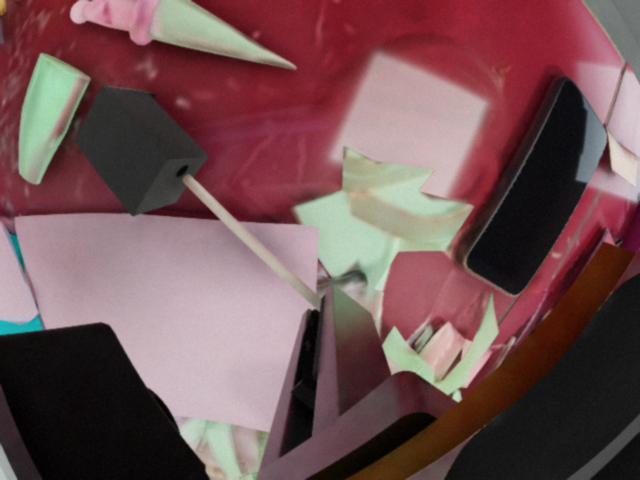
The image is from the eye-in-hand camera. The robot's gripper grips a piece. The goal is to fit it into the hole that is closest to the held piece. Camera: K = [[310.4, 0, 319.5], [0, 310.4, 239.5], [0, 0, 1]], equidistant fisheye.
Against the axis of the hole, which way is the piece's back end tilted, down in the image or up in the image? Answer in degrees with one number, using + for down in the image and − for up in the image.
-1
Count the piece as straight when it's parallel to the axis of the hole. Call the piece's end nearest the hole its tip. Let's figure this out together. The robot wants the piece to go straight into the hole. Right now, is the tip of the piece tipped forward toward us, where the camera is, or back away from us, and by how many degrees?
Back away from us, 9 degrees.
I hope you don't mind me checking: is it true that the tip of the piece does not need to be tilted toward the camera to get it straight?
No
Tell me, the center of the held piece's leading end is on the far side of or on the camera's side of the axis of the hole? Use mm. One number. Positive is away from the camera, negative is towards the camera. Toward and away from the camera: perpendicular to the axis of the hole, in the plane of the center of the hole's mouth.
0
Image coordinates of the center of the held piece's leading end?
(185,177)
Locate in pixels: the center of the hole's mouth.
(182,171)
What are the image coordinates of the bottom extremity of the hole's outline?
(176,176)
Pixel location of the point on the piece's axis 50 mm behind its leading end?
(270,260)
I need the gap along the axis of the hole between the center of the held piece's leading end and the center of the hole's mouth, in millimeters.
3 mm
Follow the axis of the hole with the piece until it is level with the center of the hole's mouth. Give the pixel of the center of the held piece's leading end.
(181,172)
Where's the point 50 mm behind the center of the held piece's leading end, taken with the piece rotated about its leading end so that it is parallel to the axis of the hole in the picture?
(269,263)
